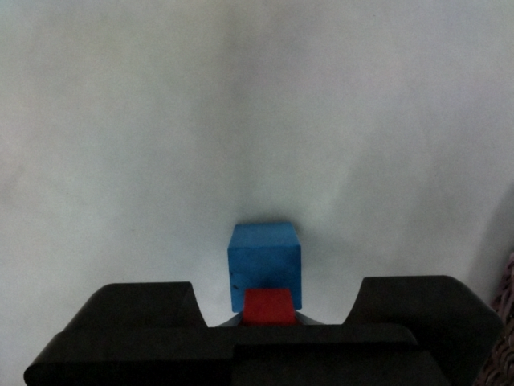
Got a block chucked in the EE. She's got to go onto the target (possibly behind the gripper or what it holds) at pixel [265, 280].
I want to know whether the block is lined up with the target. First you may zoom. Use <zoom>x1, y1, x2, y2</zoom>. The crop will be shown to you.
<zoom>200, 206, 380, 386</zoom>
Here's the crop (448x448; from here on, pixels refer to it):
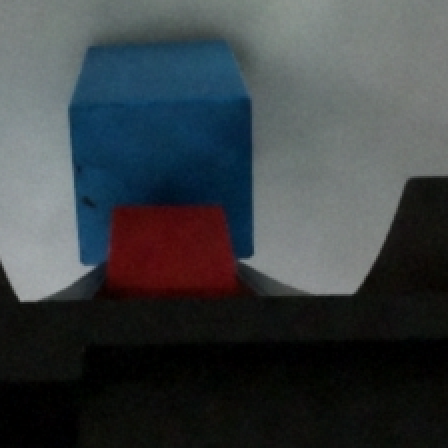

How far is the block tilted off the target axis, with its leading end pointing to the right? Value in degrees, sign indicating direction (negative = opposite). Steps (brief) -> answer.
Leading end at [168, 254]
10 mm back along its center line: [169, 282]
If it were straight, that would be at [169, 281]
The difference has a component of 0.1 px to the left
At about 4.05 px/mm, that's 0.1 / 4.05 = 0.0 mm
Its rear end leans asin(0.0 / 10) = 0° that way
Answer: 0

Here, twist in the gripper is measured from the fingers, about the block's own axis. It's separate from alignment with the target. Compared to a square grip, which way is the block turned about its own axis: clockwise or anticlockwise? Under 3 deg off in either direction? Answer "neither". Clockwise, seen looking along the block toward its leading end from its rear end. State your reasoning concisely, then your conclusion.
Across its leading end, its midline runs from [113, 254] to [222, 253]
Square in the fingers, that would run from [114, 255] to [222, 253]
So it's rolled about 1° clockwise
Answer: neither

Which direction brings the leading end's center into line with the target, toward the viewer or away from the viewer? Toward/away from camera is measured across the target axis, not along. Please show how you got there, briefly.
Leading end at [168, 254], target at [163, 185]
Gap along the axis ≈ 9.7 mm
Pushed straight on, it lands at [167, 230]
Its miss has a component of 45.6 px away from the viewer
Scale that way ≈ 3.25 px/mm
Offset = 45.6 / 3.25 = 14.0 mm
Answer: Toward

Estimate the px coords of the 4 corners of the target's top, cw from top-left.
[66, 105], [252, 96], [255, 261], [79, 268]

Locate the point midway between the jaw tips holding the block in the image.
[163, 275]

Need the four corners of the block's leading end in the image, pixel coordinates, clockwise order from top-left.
[112, 204], [223, 204], [221, 301], [115, 301]

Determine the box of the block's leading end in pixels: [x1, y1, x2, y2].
[112, 204, 223, 301]

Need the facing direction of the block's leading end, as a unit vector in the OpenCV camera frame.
[0.01, -0.23, 0.97]

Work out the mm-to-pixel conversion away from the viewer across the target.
3.3
